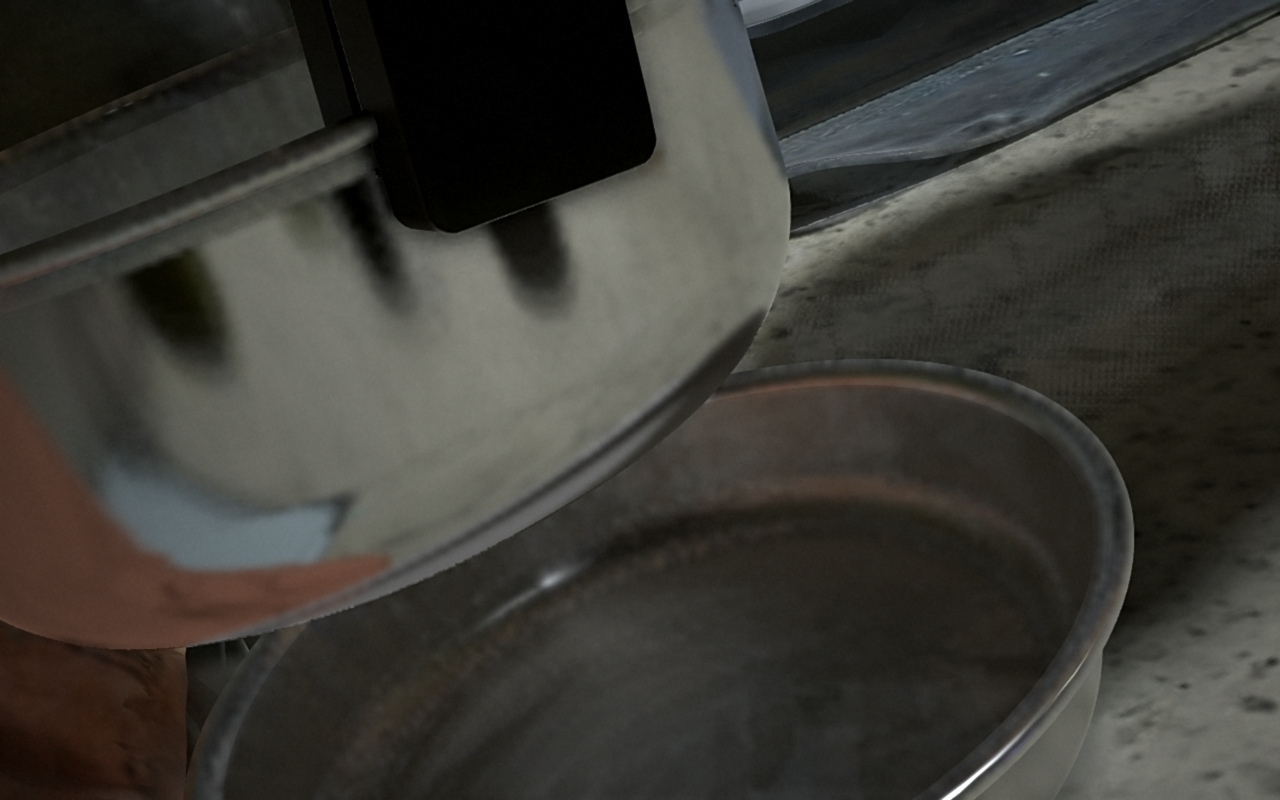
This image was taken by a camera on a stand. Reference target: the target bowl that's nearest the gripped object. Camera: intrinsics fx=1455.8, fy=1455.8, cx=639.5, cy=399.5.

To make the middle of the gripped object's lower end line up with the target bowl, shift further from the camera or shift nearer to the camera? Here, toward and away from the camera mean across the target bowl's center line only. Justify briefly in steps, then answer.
Lower end at [405, 420], target bowl at [633, 591]
Gap along the axis ≈ 40.8 mm
Pushed straight in, it lands at [530, 689]
Its miss has a component of 46.9 px nearer to the camera
Scale that way ≈ 3.78 px/mm
Offset = 46.9 / 3.78 = 12.4 mm
=> further
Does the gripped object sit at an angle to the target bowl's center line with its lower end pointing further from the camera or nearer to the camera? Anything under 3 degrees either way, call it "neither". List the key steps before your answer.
If it were straight, the gripped object would be seen about 70° from end-on
It's seen about 71° from end-on
Its tail end leans 71 - 70 = 1° further from the camera, so its lower end points nearer to the camera
=> neither
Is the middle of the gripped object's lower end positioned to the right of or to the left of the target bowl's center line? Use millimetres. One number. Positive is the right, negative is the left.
-17.8
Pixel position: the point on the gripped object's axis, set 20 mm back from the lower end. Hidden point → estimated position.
[335, 270]
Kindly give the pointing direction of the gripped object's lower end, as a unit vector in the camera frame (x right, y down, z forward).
[0.34, 0.86, 0.37]
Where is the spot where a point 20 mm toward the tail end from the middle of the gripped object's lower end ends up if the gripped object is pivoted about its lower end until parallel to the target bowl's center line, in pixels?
[336, 270]
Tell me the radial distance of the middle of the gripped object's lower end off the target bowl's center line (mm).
21.7
